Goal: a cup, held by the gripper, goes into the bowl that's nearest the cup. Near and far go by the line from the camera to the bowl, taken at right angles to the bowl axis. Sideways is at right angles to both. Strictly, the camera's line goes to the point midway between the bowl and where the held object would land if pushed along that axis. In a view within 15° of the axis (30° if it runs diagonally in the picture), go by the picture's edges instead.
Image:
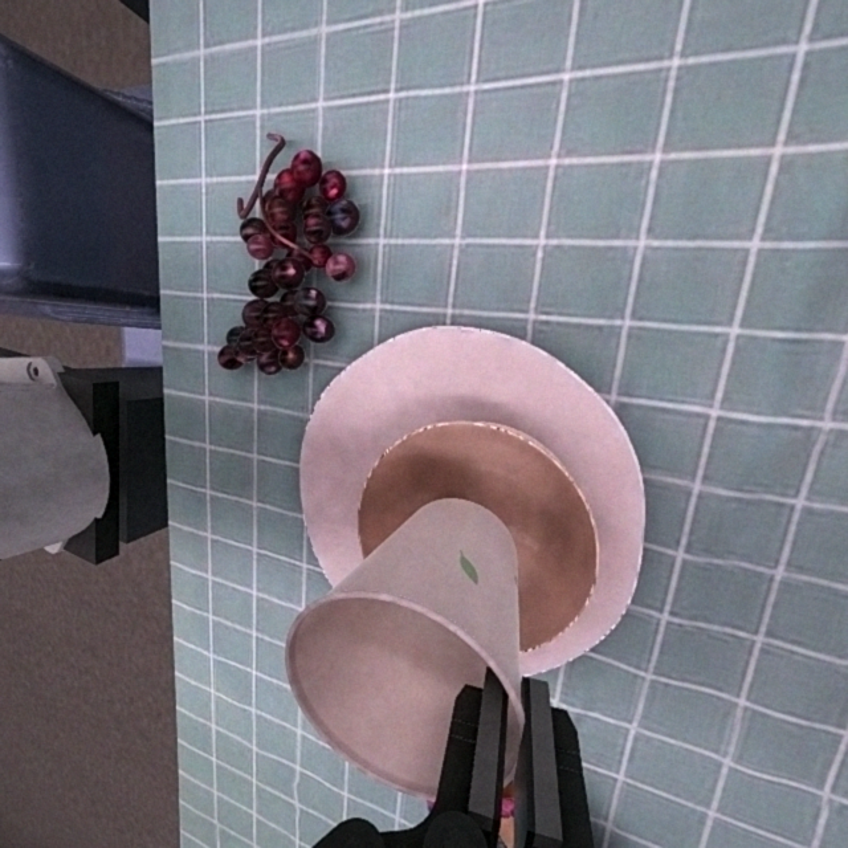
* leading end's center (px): (460,547)
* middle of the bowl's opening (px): (465,542)
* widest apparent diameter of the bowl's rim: 250 px
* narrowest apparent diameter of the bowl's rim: 215 px
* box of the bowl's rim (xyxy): [358, 424, 596, 654]
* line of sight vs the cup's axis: 37°
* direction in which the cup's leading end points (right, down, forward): [0.32, -0.29, 0.90]
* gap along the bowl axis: 7.0 mm
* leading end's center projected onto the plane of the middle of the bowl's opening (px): (464,541)
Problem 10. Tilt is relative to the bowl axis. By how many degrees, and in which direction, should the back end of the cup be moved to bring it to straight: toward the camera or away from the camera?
6°, toward the camera
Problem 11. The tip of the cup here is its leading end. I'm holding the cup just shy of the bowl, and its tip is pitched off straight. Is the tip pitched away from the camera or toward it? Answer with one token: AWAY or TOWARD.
TOWARD
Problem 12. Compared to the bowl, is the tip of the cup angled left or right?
Left.
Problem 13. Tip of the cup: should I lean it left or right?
Right.
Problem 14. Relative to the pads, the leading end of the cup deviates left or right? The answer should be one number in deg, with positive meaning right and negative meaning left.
5
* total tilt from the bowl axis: 8°
